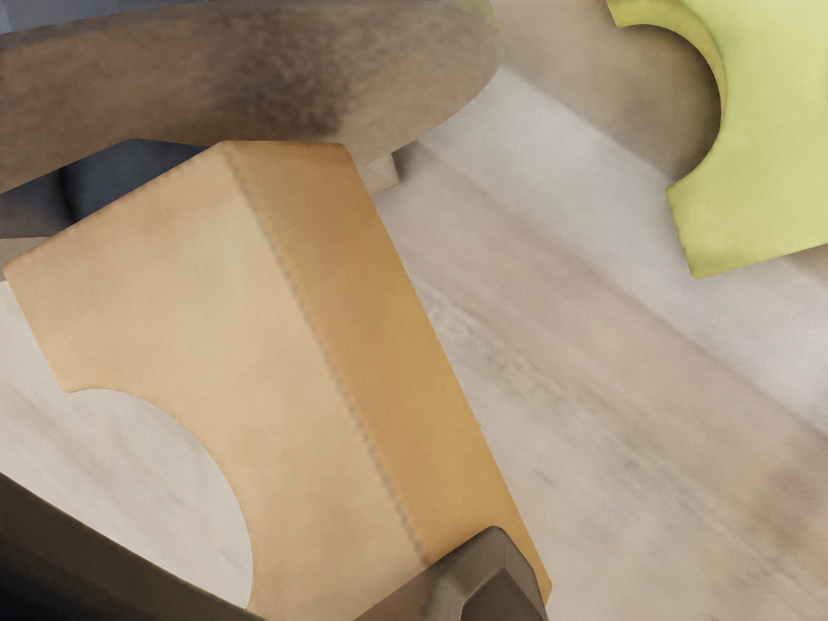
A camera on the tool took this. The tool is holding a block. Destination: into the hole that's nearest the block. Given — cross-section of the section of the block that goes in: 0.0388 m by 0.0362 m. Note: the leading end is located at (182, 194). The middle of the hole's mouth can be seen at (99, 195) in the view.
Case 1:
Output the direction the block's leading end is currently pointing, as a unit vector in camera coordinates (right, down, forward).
[-0.42, -0.91, -0.06]

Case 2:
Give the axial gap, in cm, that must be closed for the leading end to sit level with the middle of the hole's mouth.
0.3 cm

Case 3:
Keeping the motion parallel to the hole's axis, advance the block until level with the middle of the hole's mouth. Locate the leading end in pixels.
(175, 171)

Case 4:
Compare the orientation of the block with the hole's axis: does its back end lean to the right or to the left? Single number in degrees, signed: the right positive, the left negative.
7.3

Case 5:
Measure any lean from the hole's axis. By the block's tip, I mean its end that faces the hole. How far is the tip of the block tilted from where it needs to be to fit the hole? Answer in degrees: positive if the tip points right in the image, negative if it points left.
-7.3°

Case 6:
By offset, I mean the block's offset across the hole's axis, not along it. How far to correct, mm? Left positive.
11 mm

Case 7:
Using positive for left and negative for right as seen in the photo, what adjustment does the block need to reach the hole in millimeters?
+11 mm

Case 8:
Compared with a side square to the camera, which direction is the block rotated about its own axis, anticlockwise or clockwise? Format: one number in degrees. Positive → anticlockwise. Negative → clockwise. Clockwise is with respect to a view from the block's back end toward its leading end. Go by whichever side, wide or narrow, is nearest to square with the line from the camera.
32.0

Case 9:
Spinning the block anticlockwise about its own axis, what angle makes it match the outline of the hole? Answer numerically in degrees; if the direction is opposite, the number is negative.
-2.4

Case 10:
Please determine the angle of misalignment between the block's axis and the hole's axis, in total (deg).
7.3 degrees

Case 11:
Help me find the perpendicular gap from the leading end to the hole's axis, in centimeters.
1.1 cm
